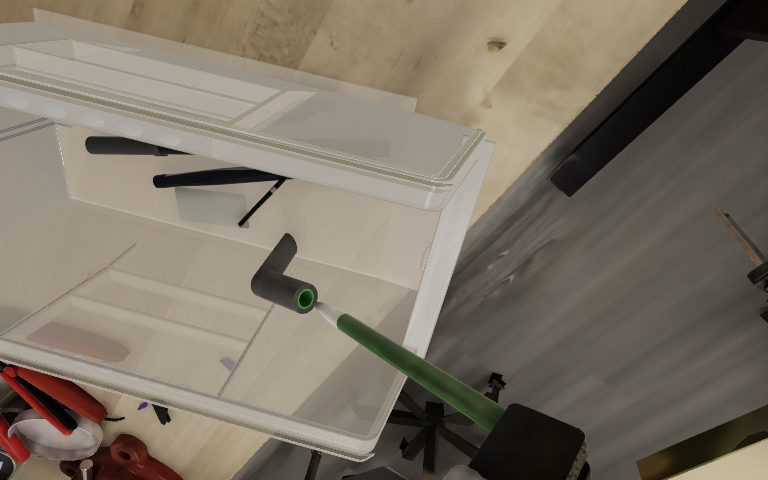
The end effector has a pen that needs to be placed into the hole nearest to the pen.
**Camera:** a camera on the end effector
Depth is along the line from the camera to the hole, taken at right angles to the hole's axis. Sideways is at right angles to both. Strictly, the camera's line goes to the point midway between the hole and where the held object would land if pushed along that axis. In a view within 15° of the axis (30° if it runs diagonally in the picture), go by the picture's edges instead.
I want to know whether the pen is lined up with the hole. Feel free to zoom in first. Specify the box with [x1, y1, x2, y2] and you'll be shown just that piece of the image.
[270, 260, 370, 360]
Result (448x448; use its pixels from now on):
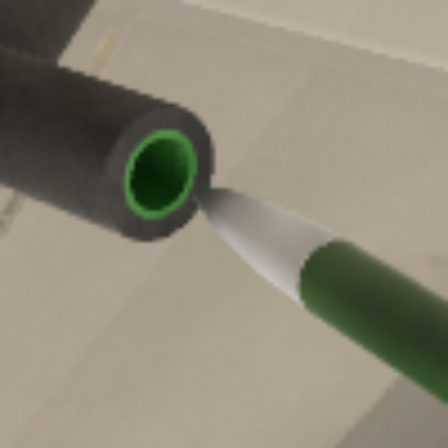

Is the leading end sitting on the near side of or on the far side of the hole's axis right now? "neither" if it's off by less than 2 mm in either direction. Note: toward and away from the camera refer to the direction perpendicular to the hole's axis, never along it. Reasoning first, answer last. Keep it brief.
Leading end at [197, 191], hole at [160, 174]
Gap along the axis ≈ 2.3 mm
Pushed straight in, it lands at [185, 187]
Its miss has a component of 27.9 px to the far side
Scale that way ≈ 6.25 px/mm
Offset = 27.9 / 6.25 = 4.5 mm
Final answer: Far side

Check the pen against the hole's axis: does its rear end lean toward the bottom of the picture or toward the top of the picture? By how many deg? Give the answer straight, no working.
6 degrees down

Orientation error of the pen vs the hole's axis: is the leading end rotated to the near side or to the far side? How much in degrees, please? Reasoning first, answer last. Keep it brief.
If it were straight, the pen would be seen about 43° from end-on
It's seen about 32° from end-on
Its rear end leans 43 - 32 = 11° to the near side, so its leading end points to the far side
Final answer: 11 degrees to the far side
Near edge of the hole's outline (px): [133, 163]
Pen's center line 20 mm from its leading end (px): [278, 243]
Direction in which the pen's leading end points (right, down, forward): [-0.57, -0.18, 0.80]
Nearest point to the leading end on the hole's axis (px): [172, 178]
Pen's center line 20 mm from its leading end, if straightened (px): [311, 234]
